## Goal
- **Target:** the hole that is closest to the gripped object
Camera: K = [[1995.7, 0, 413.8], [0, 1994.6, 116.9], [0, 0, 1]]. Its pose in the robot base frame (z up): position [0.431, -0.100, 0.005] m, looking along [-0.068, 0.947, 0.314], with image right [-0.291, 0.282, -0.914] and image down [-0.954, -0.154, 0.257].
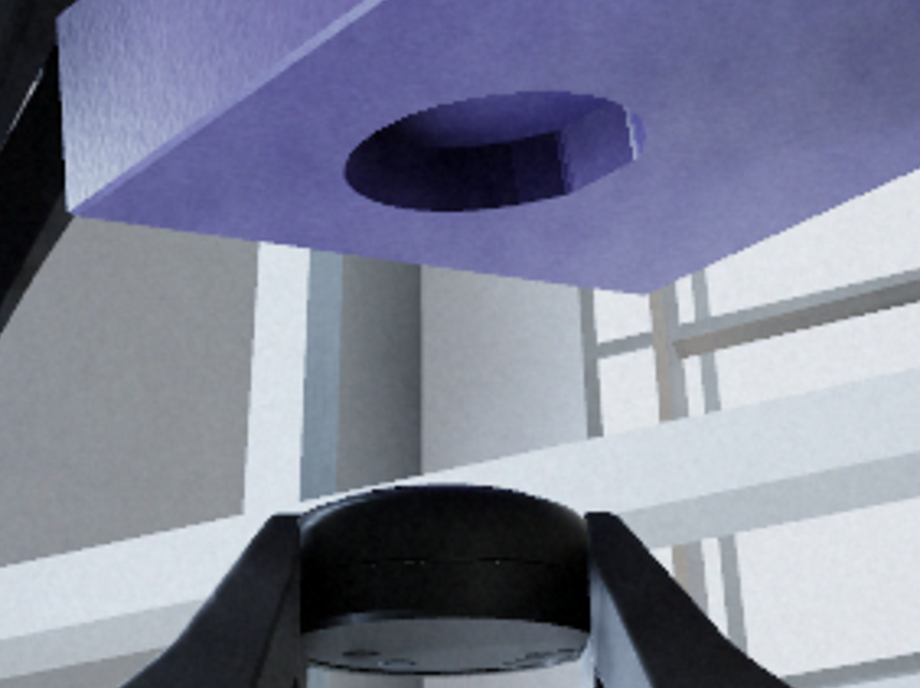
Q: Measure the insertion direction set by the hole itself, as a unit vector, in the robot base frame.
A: [0.88, 0.48, 0.00]
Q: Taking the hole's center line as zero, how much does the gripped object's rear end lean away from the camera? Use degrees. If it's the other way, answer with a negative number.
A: -2
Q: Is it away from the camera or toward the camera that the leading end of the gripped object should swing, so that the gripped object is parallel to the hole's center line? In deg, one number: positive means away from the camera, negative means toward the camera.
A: -2
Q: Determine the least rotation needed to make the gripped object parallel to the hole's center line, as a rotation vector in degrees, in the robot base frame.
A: [2, -4, -4]
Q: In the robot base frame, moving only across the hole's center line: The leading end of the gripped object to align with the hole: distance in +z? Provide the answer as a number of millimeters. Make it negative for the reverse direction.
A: -7.3
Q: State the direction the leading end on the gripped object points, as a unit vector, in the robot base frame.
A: [0.84, 0.54, -0.09]
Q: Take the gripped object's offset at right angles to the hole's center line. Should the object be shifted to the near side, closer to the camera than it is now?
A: No
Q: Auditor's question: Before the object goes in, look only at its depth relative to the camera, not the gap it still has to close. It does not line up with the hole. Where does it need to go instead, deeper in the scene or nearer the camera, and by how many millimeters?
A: Deeper in the scene, 7.4 mm
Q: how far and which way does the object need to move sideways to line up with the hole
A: 10.3 mm right
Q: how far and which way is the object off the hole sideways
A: 10.3 mm left
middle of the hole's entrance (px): [497, 156]
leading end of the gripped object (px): [437, 508]
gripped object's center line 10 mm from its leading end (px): [439, 619]
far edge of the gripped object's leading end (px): [444, 540]
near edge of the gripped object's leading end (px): [428, 471]
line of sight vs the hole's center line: 68°
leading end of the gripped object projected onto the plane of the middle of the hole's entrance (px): [390, 142]
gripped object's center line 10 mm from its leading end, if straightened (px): [451, 619]
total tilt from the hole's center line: 6°
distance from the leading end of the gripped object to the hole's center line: 12.7 mm
